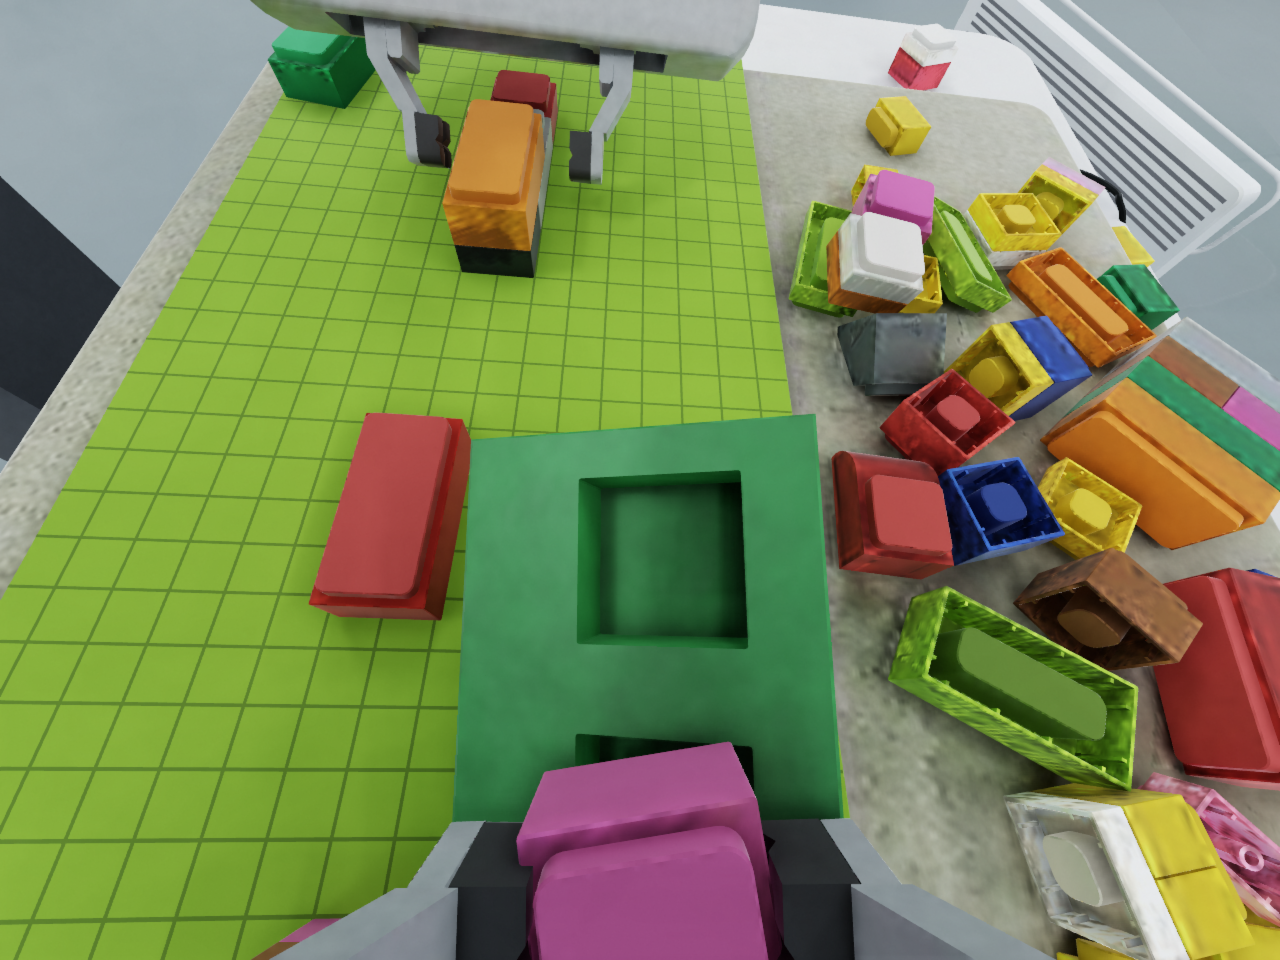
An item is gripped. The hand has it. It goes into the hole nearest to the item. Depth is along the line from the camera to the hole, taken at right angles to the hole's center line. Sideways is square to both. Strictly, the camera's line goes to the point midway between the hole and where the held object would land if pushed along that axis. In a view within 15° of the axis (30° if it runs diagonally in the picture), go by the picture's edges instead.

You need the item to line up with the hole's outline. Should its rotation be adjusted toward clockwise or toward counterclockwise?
It should be adjusted toward clockwise.
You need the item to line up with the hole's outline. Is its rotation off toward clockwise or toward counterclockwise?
It's off toward counterclockwise.
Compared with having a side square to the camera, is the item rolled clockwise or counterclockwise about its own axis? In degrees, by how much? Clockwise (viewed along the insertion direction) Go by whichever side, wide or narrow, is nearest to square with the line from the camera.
counterclockwise, 7 degrees
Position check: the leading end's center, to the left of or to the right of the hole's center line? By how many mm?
0 mm
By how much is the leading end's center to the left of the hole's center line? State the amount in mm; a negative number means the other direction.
0
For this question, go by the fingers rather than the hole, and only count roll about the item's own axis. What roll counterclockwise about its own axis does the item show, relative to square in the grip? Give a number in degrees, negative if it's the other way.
8
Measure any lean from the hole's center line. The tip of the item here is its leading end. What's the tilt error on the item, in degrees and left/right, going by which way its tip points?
14° left
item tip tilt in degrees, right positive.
-14
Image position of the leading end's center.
[652, 857]
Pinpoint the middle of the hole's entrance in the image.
[661, 839]
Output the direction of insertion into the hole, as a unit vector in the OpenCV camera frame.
[0.24, 0.16, 0.96]
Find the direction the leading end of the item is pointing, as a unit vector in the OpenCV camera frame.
[0.00, 0.12, 0.99]
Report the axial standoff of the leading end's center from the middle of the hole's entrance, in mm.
6 mm
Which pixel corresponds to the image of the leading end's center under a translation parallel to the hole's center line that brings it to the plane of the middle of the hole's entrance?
[659, 838]
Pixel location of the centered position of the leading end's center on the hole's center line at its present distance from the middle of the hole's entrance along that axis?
[654, 858]
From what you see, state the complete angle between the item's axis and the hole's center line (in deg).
14 degrees
